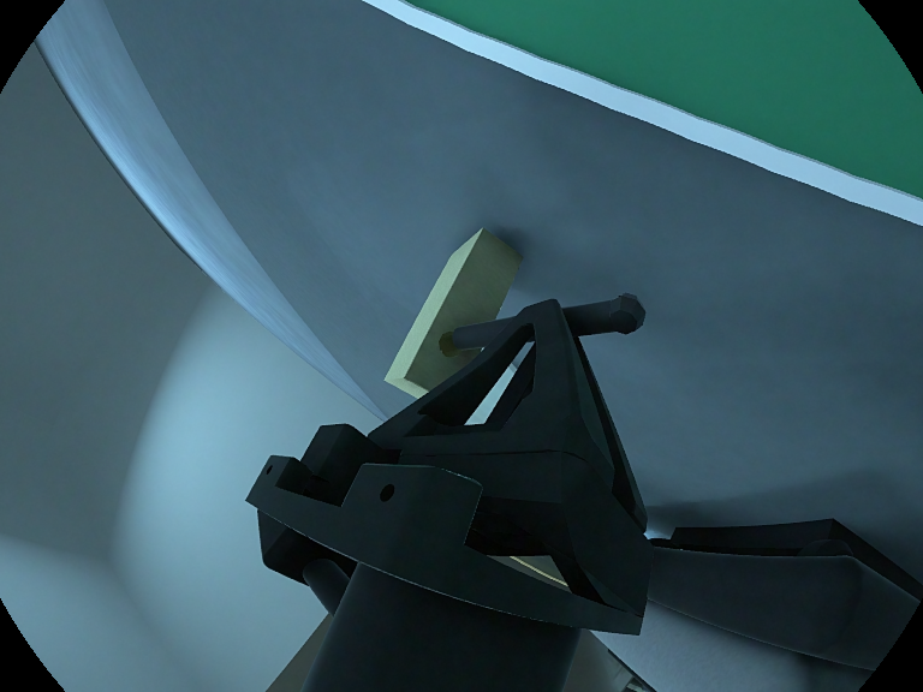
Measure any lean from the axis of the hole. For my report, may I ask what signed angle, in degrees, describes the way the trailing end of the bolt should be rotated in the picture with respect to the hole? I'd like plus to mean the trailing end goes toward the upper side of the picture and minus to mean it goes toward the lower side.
+6°

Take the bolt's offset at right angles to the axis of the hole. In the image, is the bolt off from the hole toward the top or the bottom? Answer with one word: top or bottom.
top

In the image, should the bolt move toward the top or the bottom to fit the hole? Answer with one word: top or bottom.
bottom

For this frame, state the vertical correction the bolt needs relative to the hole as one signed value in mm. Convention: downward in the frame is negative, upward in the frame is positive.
-1.4 mm

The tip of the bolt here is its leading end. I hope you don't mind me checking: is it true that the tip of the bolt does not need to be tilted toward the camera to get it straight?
Yes

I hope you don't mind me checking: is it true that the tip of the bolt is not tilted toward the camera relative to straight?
No

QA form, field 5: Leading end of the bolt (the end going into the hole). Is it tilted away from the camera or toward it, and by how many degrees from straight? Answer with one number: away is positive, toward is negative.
-18°

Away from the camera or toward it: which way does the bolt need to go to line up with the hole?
toward
